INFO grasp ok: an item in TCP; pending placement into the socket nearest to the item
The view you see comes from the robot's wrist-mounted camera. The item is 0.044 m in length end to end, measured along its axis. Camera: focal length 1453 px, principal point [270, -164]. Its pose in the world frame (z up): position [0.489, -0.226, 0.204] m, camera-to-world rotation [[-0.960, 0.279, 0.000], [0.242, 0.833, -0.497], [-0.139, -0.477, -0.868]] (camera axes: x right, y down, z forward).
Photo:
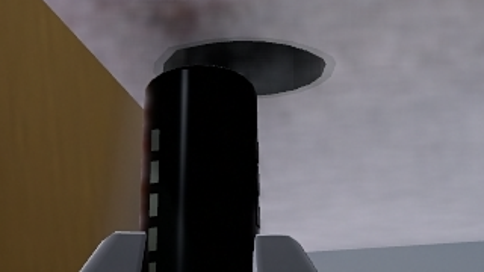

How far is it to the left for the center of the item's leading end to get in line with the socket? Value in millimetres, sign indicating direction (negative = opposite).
-3.8

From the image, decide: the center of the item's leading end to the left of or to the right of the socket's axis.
Left

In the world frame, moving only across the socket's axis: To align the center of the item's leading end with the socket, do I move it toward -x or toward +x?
-x

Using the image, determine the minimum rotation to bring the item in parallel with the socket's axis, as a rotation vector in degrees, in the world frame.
[-10, 2, -2]

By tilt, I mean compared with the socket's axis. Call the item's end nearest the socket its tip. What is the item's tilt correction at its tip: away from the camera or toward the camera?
The tip needs 10° toward the camera.

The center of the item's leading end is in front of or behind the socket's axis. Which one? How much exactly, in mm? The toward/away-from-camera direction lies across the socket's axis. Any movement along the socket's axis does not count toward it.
In front, 1.6 mm

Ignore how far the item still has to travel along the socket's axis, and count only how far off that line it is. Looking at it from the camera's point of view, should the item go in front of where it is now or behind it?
behind

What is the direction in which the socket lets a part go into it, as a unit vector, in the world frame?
[-0.23, -0.97, 0.00]

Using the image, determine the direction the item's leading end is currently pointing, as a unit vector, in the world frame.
[-0.19, -0.97, -0.18]
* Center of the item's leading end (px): [200, 78]
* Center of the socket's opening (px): [242, 69]
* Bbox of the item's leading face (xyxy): [146, 50, 254, 104]
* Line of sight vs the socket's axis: 70°
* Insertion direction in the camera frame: [-0.01, -0.88, 0.48]
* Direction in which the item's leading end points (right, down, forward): [-0.02, -0.77, 0.63]
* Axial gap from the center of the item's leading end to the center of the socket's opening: 1.4 mm
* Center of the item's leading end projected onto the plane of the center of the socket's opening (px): [200, 63]
